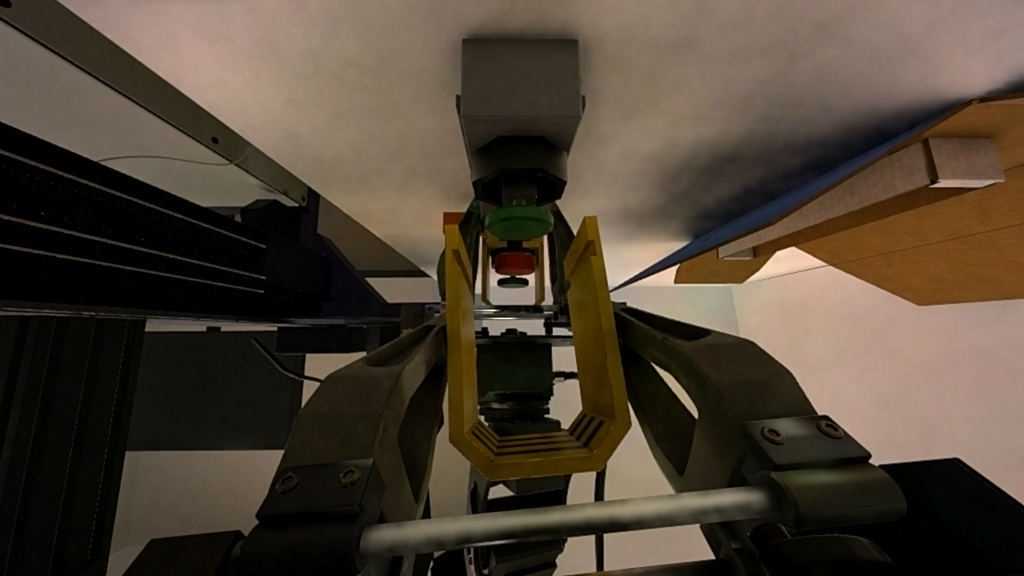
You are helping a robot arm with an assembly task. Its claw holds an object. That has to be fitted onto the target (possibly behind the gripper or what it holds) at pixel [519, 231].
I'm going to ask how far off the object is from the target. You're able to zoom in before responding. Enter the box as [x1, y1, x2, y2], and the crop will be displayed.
[250, 150, 640, 540]
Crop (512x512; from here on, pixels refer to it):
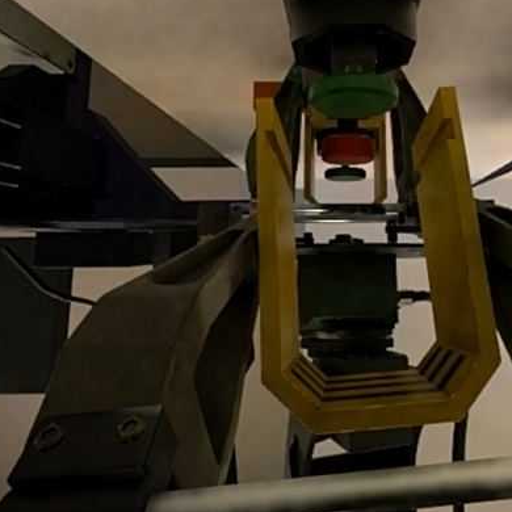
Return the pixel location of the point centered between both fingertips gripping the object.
[362, 229]
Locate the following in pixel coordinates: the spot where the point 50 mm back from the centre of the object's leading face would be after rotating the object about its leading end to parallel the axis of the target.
[355, 272]
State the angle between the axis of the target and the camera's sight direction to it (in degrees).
71.6°
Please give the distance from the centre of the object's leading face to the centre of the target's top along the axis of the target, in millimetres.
8.5 mm
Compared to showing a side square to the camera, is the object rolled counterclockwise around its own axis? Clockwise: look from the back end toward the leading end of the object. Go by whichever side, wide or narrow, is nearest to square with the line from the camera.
no
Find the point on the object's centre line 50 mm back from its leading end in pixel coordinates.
[366, 271]
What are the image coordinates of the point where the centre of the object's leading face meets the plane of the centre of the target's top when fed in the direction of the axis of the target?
[353, 103]
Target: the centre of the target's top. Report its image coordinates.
[353, 106]
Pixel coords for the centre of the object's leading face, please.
[353, 126]
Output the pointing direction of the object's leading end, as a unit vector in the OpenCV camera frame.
[-0.08, -0.96, 0.28]
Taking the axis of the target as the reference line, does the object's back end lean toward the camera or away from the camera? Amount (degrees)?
toward, 8.0°
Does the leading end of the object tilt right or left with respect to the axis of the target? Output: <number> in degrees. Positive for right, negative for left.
-4.2
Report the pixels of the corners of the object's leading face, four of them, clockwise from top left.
[255, 98], [455, 85], [423, 146], [279, 156]
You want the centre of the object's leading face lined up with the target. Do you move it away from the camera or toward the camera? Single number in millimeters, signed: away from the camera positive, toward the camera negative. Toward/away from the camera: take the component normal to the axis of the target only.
3.8
